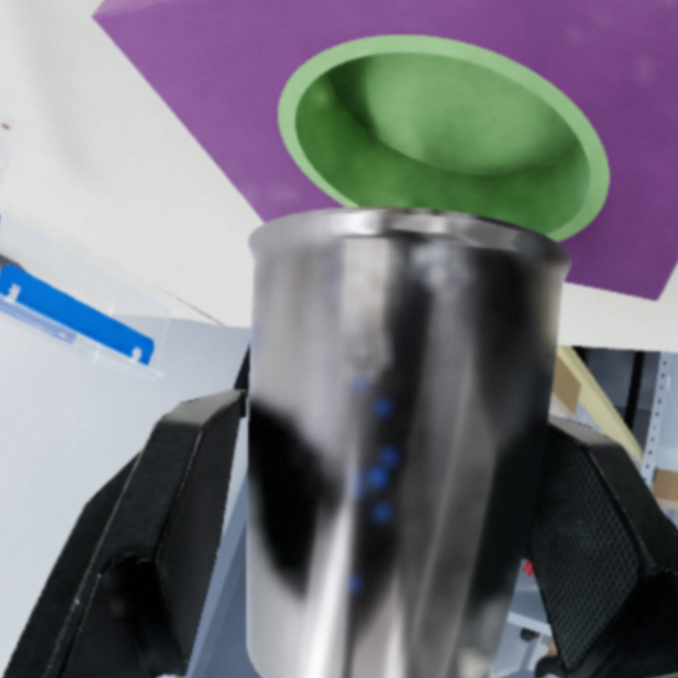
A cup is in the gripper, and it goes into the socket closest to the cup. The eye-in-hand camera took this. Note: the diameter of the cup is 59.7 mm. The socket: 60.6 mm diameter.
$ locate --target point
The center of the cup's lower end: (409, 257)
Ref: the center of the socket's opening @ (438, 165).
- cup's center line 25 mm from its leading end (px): (399, 392)
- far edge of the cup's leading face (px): (395, 284)
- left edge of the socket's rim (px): (295, 128)
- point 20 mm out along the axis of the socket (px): (414, 250)
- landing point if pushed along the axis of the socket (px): (434, 167)
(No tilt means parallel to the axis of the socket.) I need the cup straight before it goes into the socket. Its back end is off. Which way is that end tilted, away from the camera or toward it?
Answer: Away from the camera.
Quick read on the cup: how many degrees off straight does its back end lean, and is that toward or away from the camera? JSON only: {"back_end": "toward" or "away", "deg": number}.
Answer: {"back_end": "away", "deg": 12}
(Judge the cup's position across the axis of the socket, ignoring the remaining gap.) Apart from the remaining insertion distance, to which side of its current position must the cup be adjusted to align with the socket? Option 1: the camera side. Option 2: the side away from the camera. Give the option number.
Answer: 1
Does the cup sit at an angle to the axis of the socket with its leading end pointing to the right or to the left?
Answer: left
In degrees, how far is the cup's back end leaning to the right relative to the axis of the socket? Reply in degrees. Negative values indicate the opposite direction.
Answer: 13
